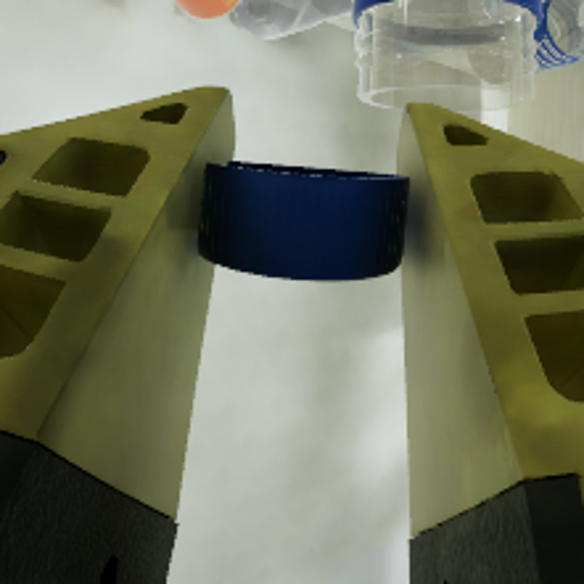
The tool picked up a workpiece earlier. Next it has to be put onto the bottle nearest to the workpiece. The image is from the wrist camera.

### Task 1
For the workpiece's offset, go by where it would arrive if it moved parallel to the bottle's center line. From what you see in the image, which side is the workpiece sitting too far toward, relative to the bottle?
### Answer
The left

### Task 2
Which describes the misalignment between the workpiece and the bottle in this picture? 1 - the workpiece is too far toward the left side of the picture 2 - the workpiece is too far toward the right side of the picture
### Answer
1

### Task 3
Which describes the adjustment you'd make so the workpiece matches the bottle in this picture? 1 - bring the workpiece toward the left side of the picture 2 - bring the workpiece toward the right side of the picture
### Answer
2

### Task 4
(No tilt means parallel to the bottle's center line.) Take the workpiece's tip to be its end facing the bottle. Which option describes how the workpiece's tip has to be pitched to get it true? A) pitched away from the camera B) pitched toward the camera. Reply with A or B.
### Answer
A

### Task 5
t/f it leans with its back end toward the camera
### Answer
false

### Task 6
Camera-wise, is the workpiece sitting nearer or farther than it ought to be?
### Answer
nearer
